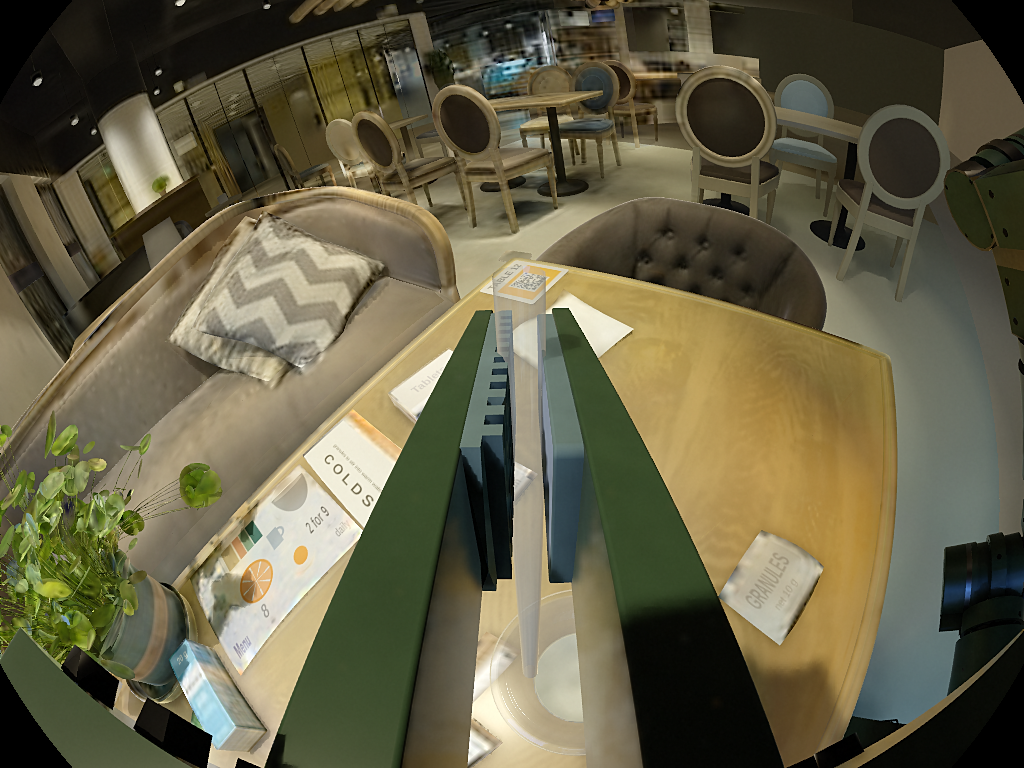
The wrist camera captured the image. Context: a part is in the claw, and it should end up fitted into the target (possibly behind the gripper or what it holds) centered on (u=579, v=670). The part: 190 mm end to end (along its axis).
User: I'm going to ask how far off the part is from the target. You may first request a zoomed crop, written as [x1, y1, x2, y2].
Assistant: [330, 418, 680, 768]
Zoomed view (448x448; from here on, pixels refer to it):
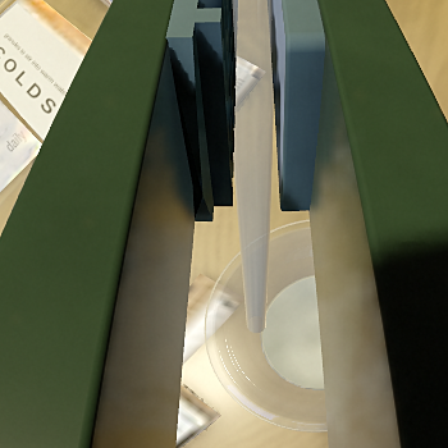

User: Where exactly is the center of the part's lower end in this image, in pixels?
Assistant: (256, 324)

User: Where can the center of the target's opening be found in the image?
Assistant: (319, 323)

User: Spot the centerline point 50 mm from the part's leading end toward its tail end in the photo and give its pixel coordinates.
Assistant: (255, 287)

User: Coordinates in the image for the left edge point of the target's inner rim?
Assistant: (234, 327)

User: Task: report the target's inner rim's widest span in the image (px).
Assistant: 170 px

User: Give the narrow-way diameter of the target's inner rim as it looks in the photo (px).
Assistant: 154 px

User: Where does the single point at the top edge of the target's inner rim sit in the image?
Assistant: (314, 246)

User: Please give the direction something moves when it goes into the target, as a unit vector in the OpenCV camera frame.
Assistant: [0.18, 0.69, 0.70]

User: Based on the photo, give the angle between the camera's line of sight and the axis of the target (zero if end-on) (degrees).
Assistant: 4°

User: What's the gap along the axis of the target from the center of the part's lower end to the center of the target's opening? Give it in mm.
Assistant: Hard to tell when looking along the axis: roughly 0 to 7 mm. A look from the side would settle it.

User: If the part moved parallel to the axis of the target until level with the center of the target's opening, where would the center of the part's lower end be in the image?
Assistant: (256, 325)

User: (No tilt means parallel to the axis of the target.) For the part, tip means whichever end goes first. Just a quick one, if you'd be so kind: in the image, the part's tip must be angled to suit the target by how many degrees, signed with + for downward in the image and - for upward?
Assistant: -10°

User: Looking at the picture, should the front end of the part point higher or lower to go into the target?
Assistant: higher

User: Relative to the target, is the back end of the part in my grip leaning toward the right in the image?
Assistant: Yes

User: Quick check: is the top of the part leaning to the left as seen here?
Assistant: No.

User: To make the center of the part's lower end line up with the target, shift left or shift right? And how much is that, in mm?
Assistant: Right, 23.9 mm

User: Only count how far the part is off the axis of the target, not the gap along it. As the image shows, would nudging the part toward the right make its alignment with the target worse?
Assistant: No
